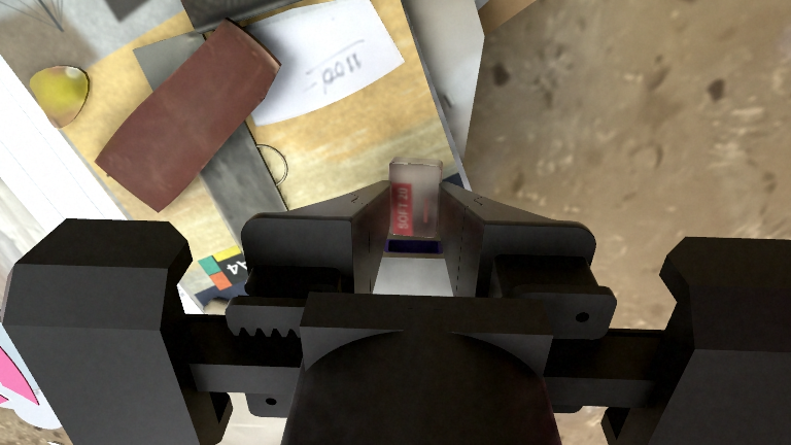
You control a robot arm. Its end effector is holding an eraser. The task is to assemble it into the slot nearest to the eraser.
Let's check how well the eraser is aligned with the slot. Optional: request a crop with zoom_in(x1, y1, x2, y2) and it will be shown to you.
zoom_in(350, 120, 500, 270)
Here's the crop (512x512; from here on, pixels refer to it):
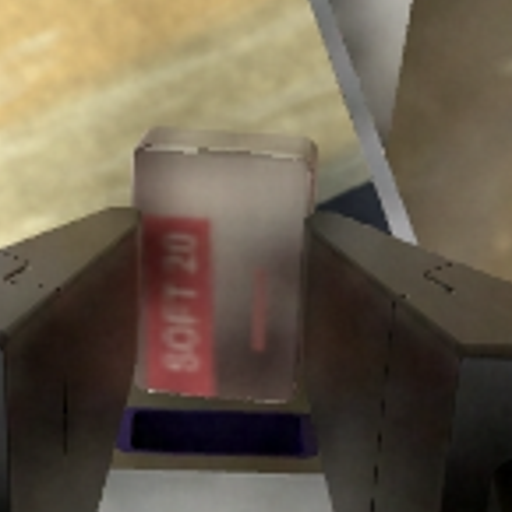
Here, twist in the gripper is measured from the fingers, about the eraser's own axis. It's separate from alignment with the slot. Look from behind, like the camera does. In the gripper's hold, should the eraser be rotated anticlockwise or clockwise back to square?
It should be rotated anticlockwise by 8 degrees.
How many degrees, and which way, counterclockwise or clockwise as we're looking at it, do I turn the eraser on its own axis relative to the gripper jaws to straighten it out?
8 degrees counterclockwise
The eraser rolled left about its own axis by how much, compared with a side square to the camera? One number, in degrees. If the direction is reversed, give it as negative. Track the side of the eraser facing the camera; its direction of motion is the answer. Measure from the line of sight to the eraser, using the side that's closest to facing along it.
+7
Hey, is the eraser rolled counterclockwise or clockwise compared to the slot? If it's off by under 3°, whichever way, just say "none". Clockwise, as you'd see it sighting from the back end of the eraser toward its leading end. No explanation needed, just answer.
clockwise
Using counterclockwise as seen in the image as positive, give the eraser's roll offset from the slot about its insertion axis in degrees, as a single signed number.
-8
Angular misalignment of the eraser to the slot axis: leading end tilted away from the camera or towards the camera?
towards
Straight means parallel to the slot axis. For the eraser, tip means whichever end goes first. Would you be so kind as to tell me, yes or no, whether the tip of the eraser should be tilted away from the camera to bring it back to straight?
Yes
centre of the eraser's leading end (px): x=217, y=386
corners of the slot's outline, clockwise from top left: x=132, y=410, x=301, y=415, x=305, y=455, x=130, y=450
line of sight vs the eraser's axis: 63°
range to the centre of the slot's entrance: 20.6 cm
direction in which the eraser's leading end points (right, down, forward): [-0.02, 0.90, 0.44]
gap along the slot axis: 6.9 mm
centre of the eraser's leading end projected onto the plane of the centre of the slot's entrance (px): x=215, y=432
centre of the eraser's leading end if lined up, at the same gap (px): x=219, y=385
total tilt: 5°
